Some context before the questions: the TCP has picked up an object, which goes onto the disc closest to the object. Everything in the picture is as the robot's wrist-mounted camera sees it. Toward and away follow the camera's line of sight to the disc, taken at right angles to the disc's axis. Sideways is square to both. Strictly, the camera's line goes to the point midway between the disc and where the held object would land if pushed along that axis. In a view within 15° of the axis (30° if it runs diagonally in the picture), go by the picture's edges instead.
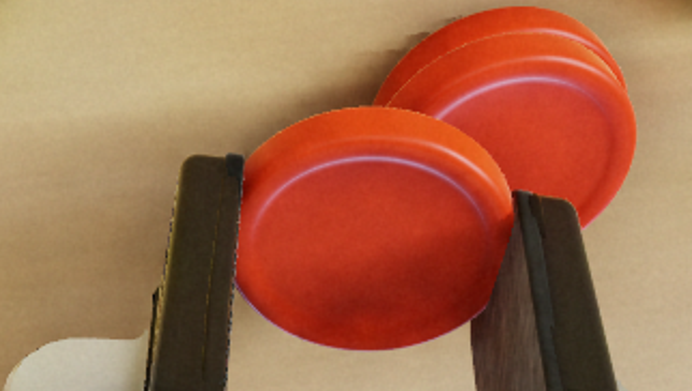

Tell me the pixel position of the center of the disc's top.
(509, 173)
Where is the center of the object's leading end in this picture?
(368, 219)
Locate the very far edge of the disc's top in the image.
(542, 260)
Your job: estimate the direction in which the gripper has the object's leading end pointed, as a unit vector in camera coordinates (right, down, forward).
[0.01, -0.66, 0.75]
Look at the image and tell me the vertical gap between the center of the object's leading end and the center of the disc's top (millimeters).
4.2
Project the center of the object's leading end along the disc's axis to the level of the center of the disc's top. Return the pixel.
(359, 196)
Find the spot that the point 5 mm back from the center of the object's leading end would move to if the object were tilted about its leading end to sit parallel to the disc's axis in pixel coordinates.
(379, 249)
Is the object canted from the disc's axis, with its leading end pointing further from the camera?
yes
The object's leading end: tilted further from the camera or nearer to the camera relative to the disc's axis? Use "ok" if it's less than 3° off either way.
further
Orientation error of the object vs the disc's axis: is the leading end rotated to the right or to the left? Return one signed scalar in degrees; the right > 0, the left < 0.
+12
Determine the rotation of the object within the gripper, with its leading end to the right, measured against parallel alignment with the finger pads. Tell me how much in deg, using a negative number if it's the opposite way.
0
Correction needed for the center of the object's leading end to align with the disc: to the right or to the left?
right
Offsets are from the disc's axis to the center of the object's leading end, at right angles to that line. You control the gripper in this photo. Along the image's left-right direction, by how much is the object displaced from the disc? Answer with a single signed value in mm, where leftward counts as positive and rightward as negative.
+16.6 mm
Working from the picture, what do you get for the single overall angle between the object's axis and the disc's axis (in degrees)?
13
